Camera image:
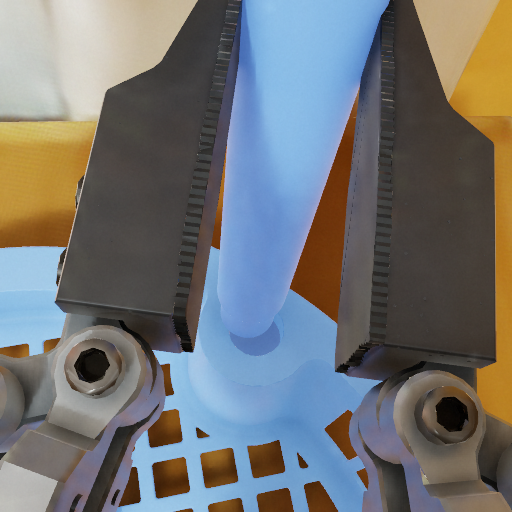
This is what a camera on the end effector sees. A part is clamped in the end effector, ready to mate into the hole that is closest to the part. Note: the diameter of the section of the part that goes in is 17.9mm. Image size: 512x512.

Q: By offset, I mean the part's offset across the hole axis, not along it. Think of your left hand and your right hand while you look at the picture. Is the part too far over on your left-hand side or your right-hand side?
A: It's too far over on the left-hand side.

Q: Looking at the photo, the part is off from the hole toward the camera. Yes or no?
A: No

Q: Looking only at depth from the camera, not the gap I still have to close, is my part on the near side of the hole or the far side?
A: It's on the far side.

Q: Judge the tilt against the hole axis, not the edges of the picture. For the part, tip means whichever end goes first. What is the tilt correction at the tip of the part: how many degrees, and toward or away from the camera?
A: 3° away from the camera

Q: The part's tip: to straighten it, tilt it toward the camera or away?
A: Away, by 3°.
